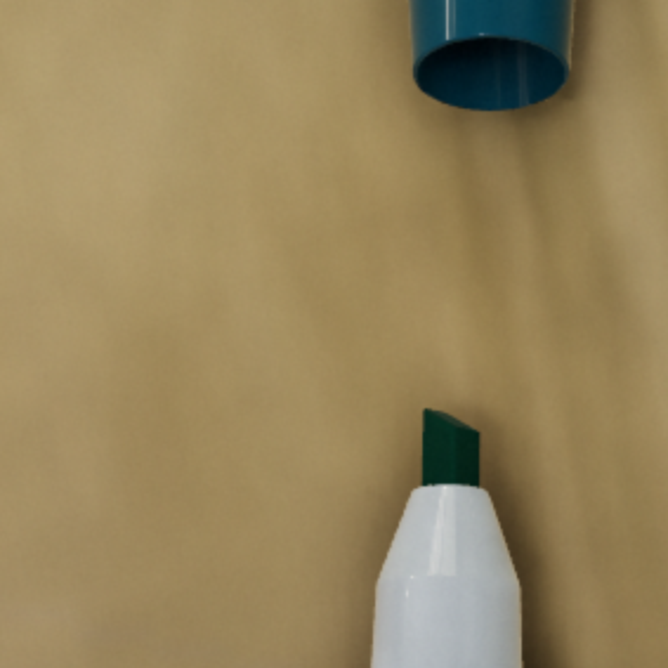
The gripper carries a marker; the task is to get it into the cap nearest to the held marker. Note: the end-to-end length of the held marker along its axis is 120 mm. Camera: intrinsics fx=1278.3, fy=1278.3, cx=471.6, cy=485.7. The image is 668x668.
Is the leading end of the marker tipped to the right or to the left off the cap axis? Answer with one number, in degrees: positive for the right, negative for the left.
1

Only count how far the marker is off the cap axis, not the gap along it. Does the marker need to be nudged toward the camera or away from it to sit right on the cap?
Toward it

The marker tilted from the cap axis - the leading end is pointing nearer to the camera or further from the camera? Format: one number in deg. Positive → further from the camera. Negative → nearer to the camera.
1
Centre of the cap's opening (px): (490, 75)
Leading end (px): (445, 407)
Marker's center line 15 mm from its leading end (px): (441, 579)
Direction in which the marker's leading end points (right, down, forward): [0.02, -0.98, 0.19]
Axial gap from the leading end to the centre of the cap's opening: 29.1 mm
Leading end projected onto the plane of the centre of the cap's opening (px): (447, 93)
